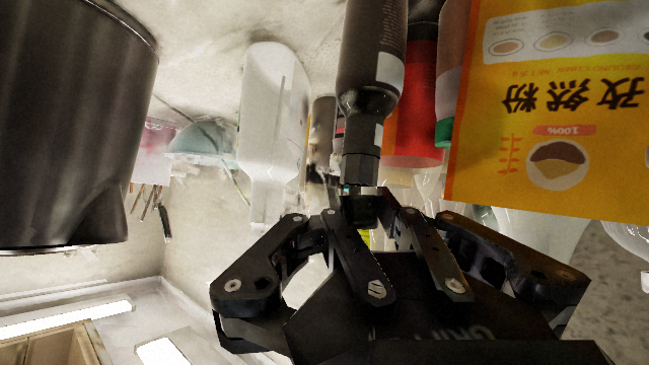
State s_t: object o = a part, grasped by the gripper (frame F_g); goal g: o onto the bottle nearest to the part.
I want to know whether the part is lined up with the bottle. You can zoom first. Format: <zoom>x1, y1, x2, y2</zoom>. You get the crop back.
<zoom>300, 130, 410, 240</zoom>
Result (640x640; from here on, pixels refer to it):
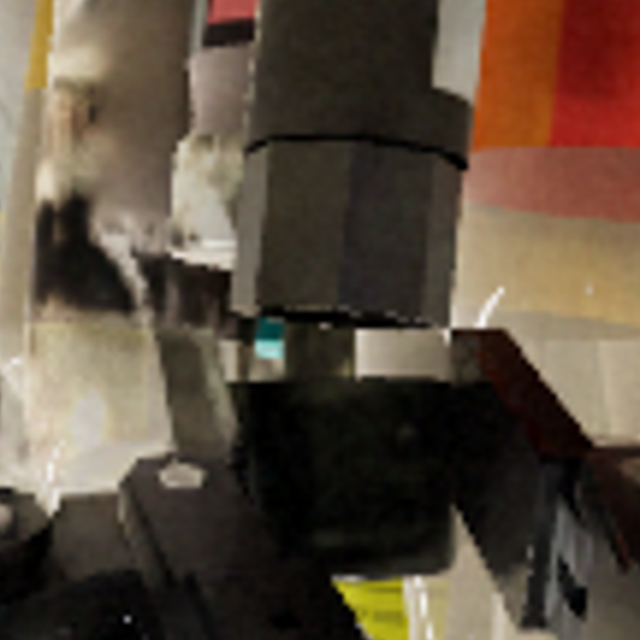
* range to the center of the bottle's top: 17.6 cm
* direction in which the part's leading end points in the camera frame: [-0.02, -0.99, 0.11]
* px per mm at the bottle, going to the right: 7.8
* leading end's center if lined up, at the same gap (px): x=331, y=384
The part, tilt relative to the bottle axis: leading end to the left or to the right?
left
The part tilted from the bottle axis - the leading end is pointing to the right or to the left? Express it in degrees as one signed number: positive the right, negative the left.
-7
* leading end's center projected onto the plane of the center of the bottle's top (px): x=325, y=318
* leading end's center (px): x=320, y=383
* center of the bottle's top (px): x=337, y=319
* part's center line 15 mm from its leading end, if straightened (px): x=309, y=498
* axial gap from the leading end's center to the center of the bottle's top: 8.7 mm
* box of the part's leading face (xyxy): [192, 375, 449, 390]
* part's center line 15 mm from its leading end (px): x=324, y=499
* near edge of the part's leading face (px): x=319, y=376
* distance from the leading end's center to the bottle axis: 1.6 mm
